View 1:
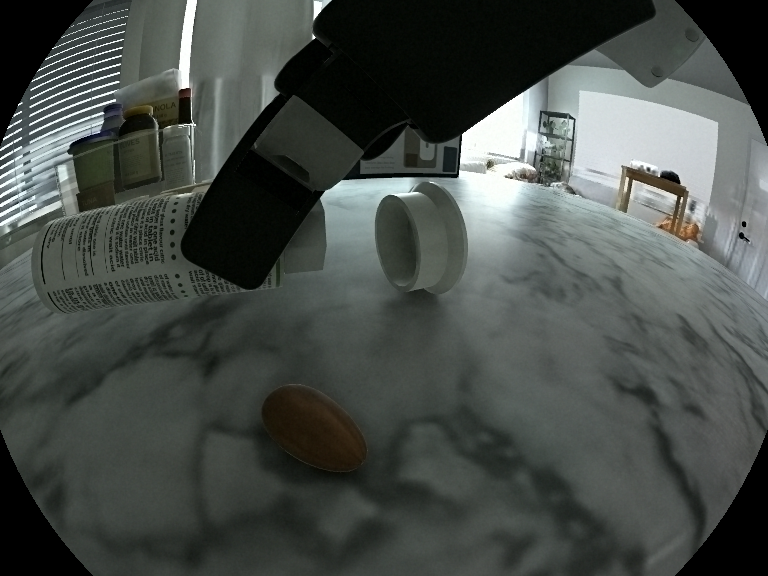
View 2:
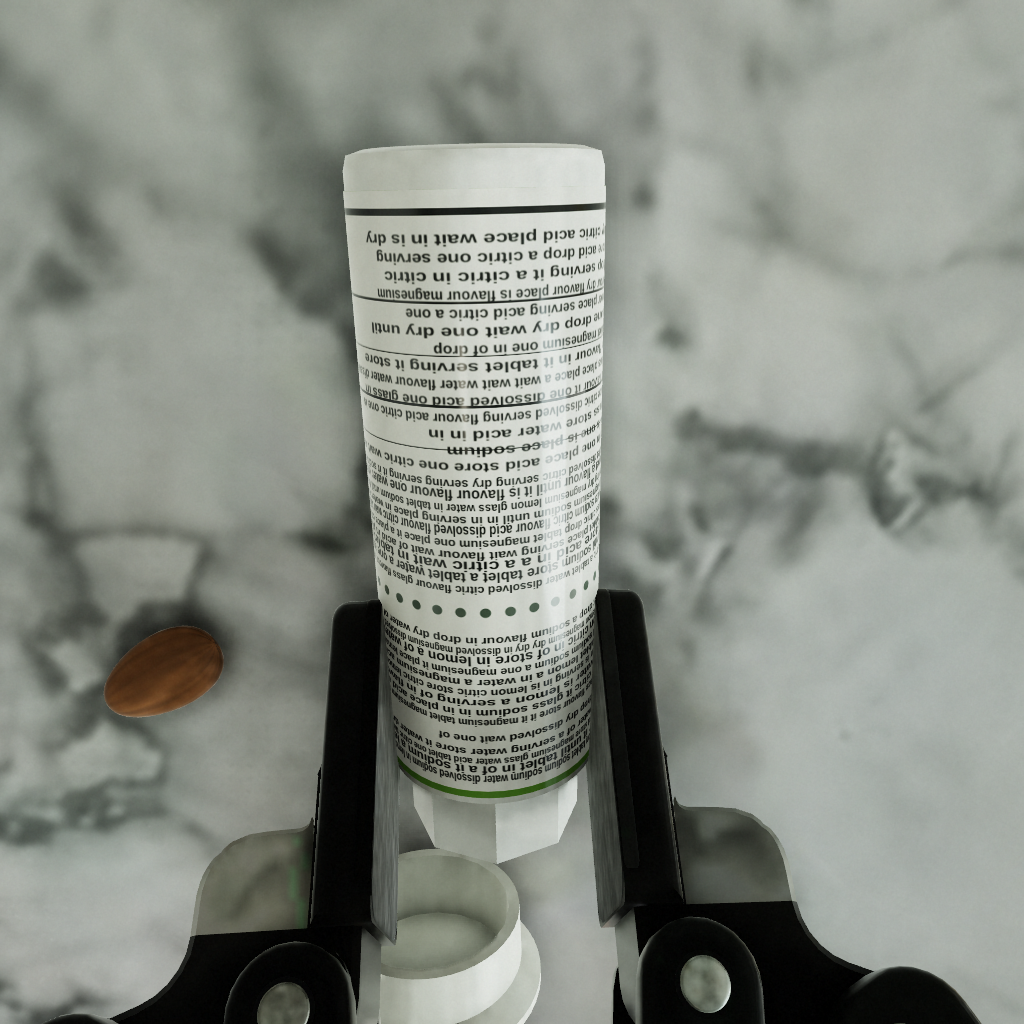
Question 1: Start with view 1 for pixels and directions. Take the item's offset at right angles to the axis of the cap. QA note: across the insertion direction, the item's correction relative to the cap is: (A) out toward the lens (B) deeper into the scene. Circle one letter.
A
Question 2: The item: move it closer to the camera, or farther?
Closer
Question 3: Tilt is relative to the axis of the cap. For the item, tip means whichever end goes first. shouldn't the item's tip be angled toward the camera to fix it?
yes
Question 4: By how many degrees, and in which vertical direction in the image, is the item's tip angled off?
6° down
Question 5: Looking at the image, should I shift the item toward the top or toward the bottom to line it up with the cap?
Shift it toward the bottom of the image.
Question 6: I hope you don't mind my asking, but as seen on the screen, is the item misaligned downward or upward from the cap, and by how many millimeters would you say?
Upward, 6.9 mm
